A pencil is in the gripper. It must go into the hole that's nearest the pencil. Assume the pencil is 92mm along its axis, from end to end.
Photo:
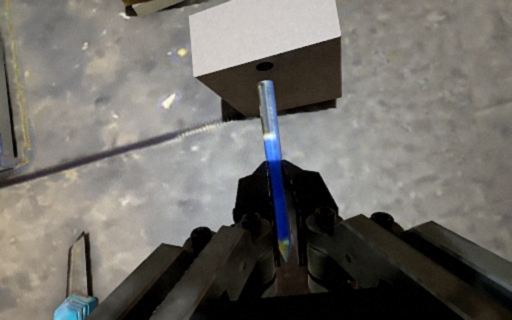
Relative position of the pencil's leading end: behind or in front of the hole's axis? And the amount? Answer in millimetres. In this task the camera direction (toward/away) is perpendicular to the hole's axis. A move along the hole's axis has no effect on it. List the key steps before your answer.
Leading end at (264, 83), hole at (264, 66)
Gap along the axis ≈ 7.0 mm
Pushed straight in, it lands at (263, 70)
Its miss has a component of 3.4 px away from the viewer
Scale that way ≈ 0.97 px/mm
Offset = 3.4 / 0.97 = 3.5 mm
Answer: 3.5 mm behind

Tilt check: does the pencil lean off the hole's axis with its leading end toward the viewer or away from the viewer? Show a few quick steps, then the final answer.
If it were straight, the pencil would be seen about 65° from end-on
It's seen about 74° from end-on
Its rear end leans 74 - 65 = 9° away from the viewer, so its leading end points toward the viewer
Answer: Toward
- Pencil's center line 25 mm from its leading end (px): (270, 131)
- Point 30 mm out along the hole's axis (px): (271, 124)
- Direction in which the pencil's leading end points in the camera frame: [-0.12, -0.99, 0.00]
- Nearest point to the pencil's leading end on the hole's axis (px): (266, 79)
